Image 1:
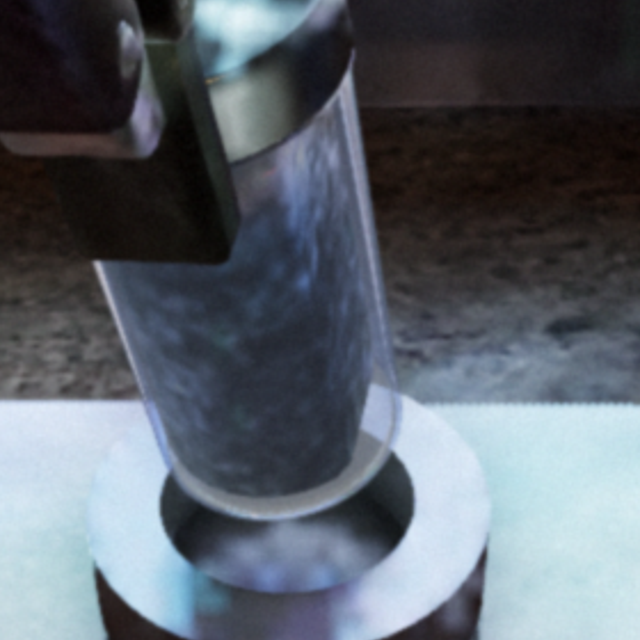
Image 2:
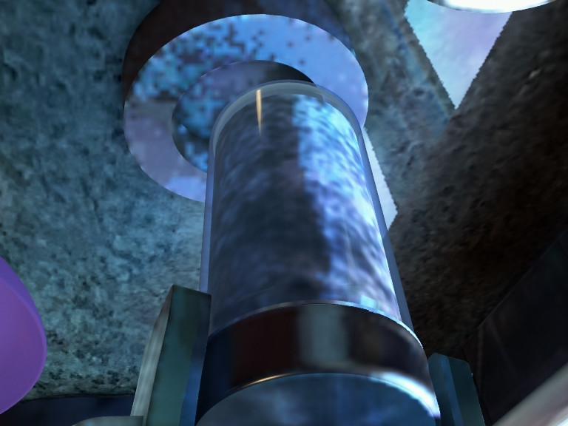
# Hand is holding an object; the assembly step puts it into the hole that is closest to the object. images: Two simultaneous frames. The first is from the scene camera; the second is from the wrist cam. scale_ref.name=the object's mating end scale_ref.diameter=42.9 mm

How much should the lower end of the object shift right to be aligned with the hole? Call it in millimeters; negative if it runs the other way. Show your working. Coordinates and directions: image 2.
Leading end at (285, 142), hole at (249, 125)
Gap along the axis ≈ 7.8 mm
Pushed straight in, it lands at (280, 124)
Its miss has a component of 30.5 px right
Scale that way ≈ 3.44 px/mm
Offset = 30.5 / 3.44 = 8.9 mm
=> -8.9
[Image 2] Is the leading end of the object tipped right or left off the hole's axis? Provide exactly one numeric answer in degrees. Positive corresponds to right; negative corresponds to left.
6
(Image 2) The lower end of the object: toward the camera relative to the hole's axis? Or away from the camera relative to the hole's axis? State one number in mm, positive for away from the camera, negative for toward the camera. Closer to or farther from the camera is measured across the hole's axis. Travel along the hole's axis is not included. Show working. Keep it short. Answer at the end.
Image 2: leading end at (285, 142), hole at (249, 125)
Image 1: leading end at (282, 429), hole at (286, 497)
Let g be the gap along the axis, d the offset away from image 2's camera, and s the offset to the right in image 2
s ≈ 8.9 mm
In image 2 it looks 7.0 mm out along the axis: 0.67 g + 0.74 d - 0.03 s = 7.0
In image 1 it looks -0.3 mm across the axis (right is positive): 0.95 d - 0.32 s = -0.3
Solving: g = 7.9 mm, d = 2.7 mm
=> 2.7
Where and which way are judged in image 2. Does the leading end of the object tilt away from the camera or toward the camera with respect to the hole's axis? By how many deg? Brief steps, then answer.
If it were straight, the object would be seen about 44° from end-on
It's seen about 35° from end-on
Its rear end leans 44 - 35 = 9° toward the camera, so its leading end points away from the camera
=> away, 9°
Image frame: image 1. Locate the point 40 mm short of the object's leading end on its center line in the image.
(241, 268)
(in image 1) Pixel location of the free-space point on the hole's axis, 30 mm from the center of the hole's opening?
(281, 365)
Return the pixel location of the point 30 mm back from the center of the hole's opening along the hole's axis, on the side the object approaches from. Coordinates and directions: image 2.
(265, 202)
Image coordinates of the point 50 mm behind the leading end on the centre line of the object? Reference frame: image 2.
(297, 270)
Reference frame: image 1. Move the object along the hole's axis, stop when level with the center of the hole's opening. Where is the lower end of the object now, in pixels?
(283, 462)
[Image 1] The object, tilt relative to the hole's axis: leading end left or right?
right
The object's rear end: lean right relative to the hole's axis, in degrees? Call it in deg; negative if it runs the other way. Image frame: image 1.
-8
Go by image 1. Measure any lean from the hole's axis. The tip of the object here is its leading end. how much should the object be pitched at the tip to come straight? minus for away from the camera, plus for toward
+9°
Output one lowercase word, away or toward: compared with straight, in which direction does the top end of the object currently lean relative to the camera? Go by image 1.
toward
